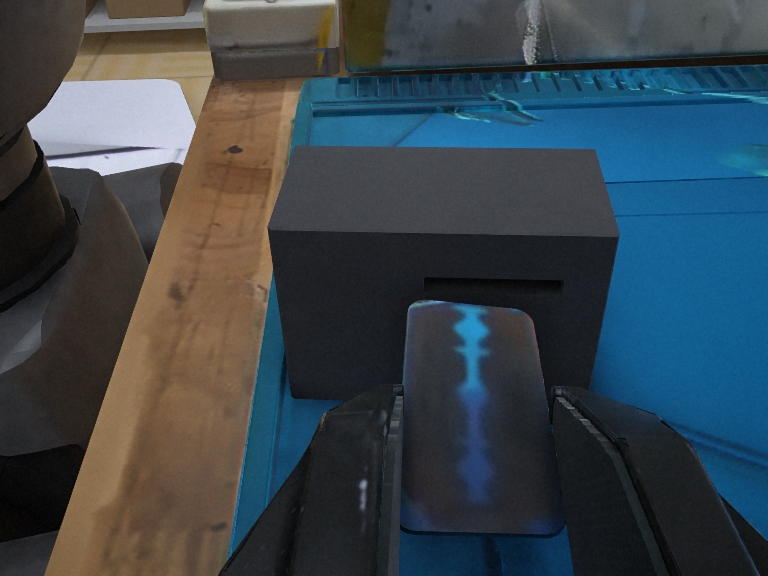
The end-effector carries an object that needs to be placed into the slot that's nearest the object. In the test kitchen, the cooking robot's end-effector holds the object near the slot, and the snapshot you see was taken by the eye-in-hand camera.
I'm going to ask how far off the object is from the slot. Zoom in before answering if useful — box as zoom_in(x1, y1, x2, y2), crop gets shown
zoom_in(270, 146, 700, 576)
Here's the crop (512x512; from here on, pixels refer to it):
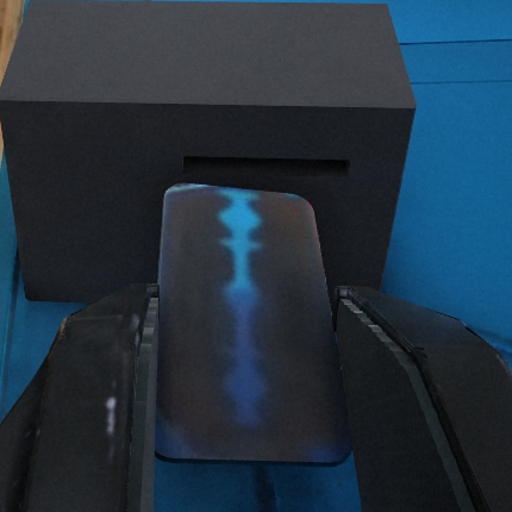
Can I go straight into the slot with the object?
Not yet. Swing the object's rear end 7 degrees toward the viewer, pivoting on its leading end. Roll it 8 degrees anticlockwise, as seen from its rear end. Move the object 3.9 mm to the right and 2.8 mm away from the viewer. Then guide it straight in.
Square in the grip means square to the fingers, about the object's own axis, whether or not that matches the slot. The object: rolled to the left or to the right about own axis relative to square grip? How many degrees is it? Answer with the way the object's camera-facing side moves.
Right, 7 degrees
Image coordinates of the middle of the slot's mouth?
(265, 166)
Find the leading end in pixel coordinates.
(238, 189)
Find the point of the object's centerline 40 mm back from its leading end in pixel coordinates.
(247, 458)
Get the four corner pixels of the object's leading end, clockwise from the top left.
(169, 179), (309, 194), (307, 199), (168, 184)
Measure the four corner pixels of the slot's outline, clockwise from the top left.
(182, 156), (350, 160), (348, 177), (182, 173)
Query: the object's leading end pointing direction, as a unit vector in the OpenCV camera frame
[0.06, -0.70, 0.71]
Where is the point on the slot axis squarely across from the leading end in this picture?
(267, 204)
